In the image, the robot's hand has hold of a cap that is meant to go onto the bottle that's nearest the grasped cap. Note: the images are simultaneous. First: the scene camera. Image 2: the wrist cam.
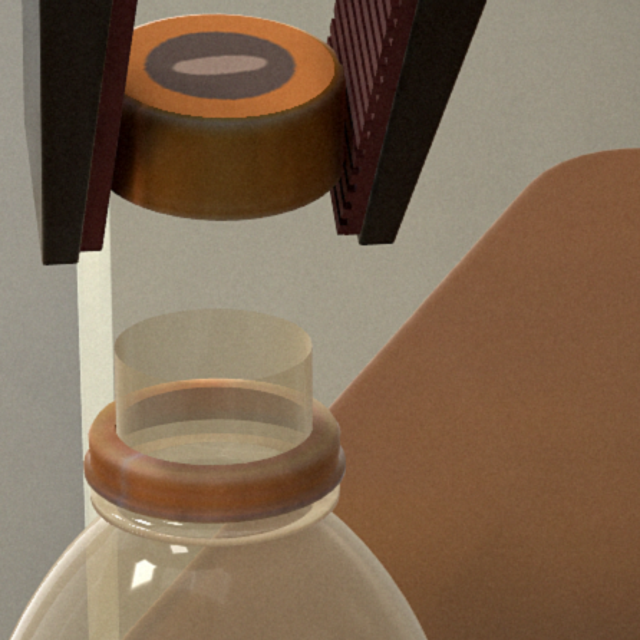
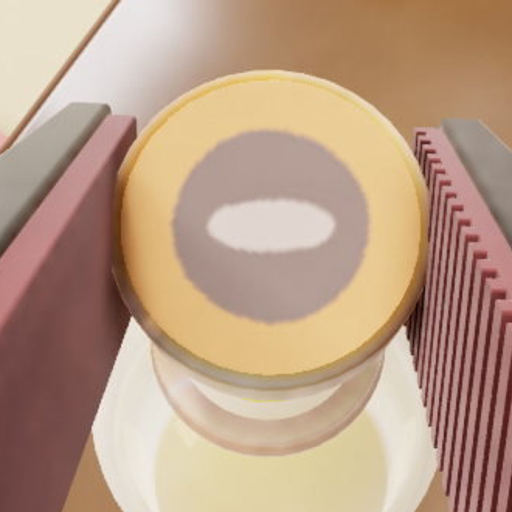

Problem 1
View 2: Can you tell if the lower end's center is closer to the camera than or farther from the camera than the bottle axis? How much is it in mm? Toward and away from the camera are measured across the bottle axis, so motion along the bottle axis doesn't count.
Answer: closer, 2 mm
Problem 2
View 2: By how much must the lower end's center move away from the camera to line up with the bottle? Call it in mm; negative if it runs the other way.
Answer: 2
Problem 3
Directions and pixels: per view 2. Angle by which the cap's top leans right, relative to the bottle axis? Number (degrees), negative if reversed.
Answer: 0
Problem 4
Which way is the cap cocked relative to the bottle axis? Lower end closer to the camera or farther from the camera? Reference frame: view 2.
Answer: farther
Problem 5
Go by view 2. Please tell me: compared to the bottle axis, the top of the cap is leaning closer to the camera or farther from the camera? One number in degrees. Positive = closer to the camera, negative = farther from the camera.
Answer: 9
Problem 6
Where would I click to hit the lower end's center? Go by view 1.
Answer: [218, 160]
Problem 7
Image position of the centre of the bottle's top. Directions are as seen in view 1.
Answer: [214, 424]
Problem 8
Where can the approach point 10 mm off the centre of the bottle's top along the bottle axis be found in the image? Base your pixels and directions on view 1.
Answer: [213, 354]
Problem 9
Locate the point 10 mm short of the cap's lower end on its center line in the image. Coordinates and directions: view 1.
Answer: [219, 90]
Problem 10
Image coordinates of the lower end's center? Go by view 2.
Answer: [271, 253]
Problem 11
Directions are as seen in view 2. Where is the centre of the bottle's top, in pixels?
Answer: [268, 330]
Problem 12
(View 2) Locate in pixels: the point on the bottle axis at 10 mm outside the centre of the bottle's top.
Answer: [268, 309]
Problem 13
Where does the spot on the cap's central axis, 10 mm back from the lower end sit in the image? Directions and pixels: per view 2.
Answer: [271, 233]
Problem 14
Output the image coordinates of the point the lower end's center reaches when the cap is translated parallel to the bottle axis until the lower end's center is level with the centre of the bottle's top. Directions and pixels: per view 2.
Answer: [271, 342]
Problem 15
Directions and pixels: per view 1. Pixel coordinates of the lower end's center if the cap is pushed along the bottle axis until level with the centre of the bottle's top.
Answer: [221, 429]
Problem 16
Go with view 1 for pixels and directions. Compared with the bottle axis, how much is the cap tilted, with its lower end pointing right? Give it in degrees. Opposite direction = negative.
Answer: -2
